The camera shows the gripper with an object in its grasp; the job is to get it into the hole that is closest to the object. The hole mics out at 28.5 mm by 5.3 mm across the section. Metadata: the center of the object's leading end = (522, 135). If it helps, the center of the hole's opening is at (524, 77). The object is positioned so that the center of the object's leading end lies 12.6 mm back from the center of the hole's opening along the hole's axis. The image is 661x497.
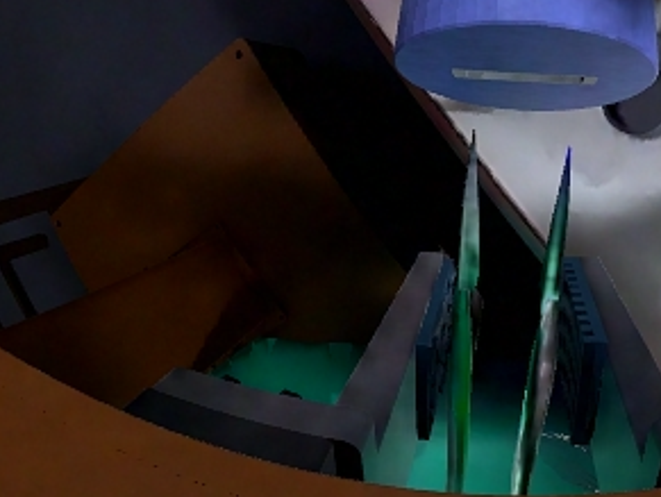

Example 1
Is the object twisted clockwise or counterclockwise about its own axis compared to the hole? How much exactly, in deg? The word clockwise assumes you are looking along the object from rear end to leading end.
Clockwise, 12°
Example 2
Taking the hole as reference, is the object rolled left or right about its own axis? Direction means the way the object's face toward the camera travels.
Right
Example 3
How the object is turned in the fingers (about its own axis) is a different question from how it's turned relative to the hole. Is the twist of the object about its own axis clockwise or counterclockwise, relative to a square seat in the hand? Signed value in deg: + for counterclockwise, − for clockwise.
-11
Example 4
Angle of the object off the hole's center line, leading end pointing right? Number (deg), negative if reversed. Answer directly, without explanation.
+1
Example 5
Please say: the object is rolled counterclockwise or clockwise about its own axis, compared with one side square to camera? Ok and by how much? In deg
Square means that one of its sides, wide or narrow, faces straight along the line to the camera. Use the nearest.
Clockwise, 12°
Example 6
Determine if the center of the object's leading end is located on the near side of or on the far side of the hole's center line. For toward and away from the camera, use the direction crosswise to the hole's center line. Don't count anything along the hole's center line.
Far side
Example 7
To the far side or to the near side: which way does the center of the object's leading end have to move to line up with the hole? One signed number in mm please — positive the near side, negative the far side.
+7.8
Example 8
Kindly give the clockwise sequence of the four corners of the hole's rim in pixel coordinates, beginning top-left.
(465, 70), (584, 77), (582, 83), (467, 77)
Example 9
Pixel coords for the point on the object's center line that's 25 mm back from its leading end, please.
(514, 235)
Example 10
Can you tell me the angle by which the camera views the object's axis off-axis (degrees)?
78°
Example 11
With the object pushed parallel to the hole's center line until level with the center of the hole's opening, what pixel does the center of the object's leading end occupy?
(525, 87)
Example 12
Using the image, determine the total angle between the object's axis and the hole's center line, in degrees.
1°
